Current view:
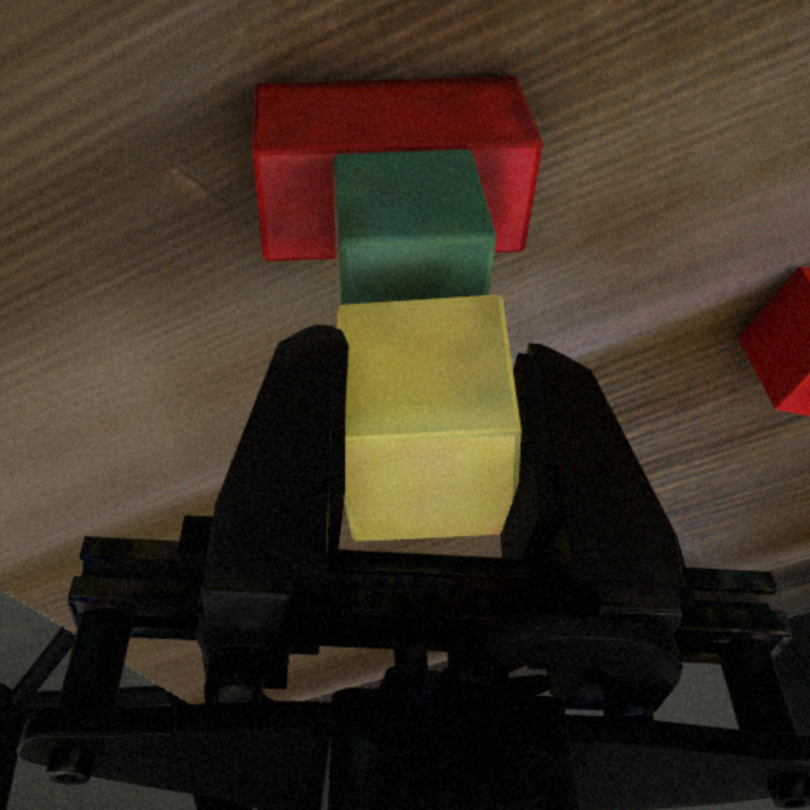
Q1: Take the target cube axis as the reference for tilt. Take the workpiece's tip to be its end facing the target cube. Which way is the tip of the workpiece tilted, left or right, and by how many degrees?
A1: Right, 5 degrees

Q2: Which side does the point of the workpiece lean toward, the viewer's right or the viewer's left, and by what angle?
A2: The viewer's right, 5°

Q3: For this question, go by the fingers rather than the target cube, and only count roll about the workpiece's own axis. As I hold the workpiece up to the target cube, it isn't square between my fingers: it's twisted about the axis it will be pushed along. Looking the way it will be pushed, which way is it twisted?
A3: Counterclockwise

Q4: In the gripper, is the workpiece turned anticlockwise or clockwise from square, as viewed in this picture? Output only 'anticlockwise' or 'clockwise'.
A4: anticlockwise

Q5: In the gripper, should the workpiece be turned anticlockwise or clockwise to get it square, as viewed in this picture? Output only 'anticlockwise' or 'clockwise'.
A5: clockwise

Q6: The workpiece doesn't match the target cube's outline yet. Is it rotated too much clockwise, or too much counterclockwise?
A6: It's rotated too much counterclockwise.

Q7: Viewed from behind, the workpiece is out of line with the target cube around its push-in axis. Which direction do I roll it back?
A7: Clockwise

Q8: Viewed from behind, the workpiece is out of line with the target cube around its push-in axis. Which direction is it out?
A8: Counterclockwise

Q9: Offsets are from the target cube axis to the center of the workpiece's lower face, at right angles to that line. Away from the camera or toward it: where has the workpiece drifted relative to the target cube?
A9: Away from it
